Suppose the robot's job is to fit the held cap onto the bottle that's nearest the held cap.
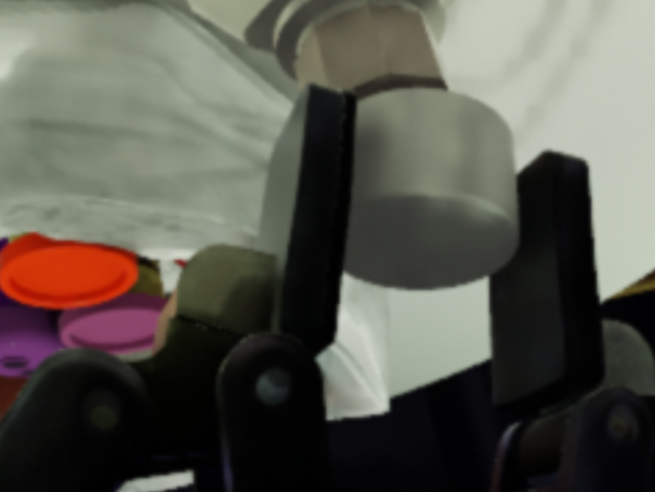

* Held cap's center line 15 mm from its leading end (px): (419, 230)
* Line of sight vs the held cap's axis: 53.6 degrees
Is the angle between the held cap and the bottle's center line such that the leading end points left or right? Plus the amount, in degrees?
Right, 13.5 degrees
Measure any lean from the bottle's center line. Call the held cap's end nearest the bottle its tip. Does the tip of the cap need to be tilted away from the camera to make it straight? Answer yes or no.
no
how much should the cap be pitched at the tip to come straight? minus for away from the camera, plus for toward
+7.9°
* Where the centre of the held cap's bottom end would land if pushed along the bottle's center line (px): (410, 117)
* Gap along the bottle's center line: 6.3 mm
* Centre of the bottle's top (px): (384, 121)
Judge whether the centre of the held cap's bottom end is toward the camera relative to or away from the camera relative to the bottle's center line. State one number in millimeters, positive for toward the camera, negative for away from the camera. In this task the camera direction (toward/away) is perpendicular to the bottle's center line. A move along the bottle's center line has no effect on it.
-1.1
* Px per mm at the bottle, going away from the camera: 3.3
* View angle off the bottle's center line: 58.0 degrees
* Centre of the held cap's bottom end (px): (419, 149)
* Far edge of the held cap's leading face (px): (430, 200)
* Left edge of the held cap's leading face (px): (327, 158)
